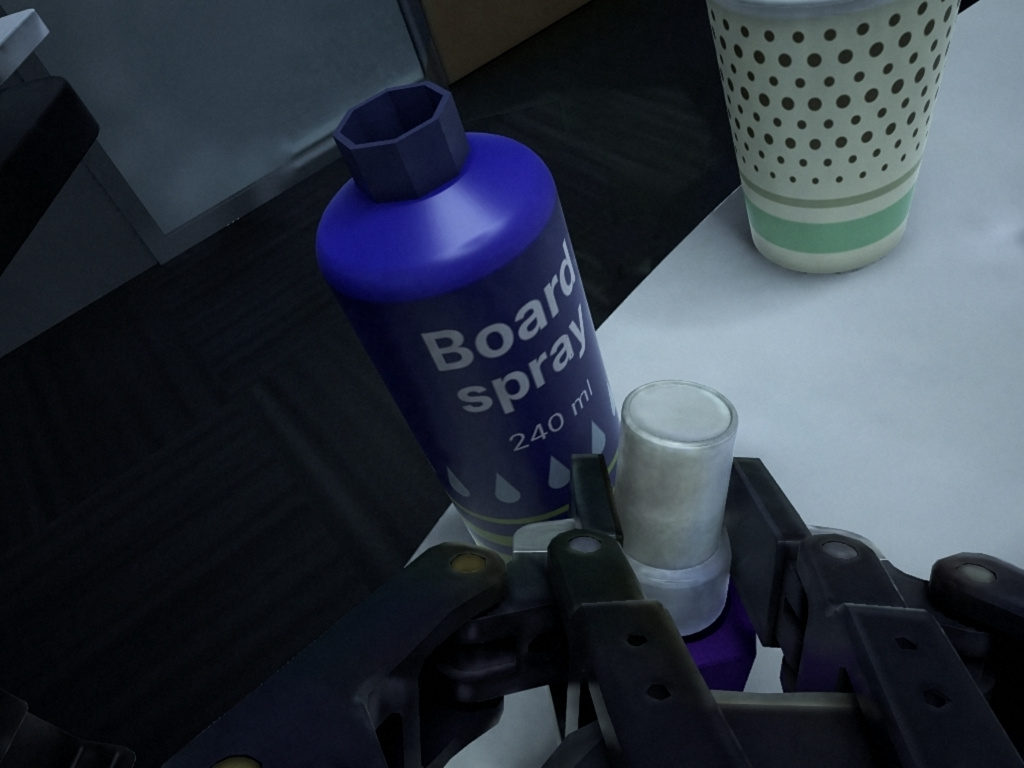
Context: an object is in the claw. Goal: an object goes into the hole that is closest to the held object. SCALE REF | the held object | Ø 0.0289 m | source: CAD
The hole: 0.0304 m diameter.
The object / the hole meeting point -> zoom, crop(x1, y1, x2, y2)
crop(370, 330, 770, 730)
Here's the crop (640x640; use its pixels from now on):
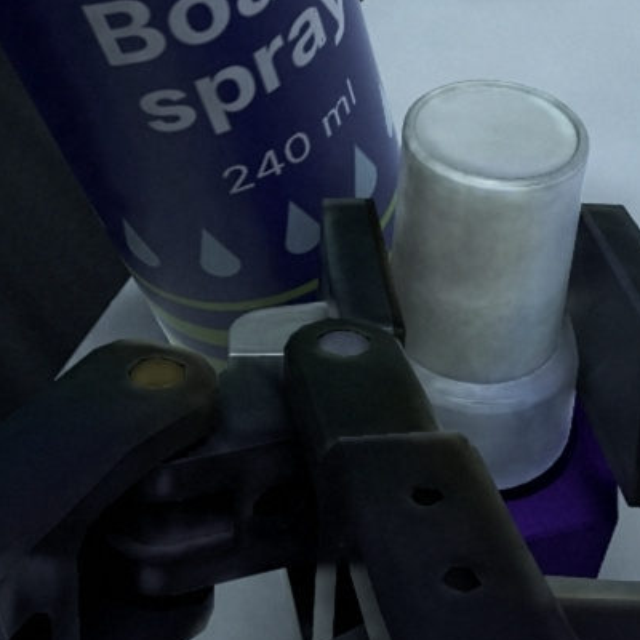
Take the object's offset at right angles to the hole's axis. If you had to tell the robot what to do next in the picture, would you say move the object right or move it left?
I'd say move it right.
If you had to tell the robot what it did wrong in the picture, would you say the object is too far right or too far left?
I'd say it's too far left.
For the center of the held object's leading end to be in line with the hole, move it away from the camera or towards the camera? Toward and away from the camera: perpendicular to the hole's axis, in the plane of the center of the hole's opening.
away
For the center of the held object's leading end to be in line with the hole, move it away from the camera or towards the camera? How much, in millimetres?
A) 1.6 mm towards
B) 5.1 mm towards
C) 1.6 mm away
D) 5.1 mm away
C
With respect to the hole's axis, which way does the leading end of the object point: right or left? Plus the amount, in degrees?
right, 4°
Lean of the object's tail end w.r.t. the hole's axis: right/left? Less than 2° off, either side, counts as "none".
left
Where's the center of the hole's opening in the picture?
(465, 410)
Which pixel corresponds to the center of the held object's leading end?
(460, 407)
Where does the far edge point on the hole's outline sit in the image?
(483, 335)
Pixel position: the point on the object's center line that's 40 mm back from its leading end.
(491, 175)
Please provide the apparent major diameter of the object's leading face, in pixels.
218 px
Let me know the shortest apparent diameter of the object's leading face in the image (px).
158 px
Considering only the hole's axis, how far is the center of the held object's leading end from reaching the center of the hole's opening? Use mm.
2.1 mm
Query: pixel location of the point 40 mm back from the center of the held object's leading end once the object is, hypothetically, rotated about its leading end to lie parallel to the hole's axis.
(513, 180)
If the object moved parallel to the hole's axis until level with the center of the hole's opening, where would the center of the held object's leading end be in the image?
(458, 417)
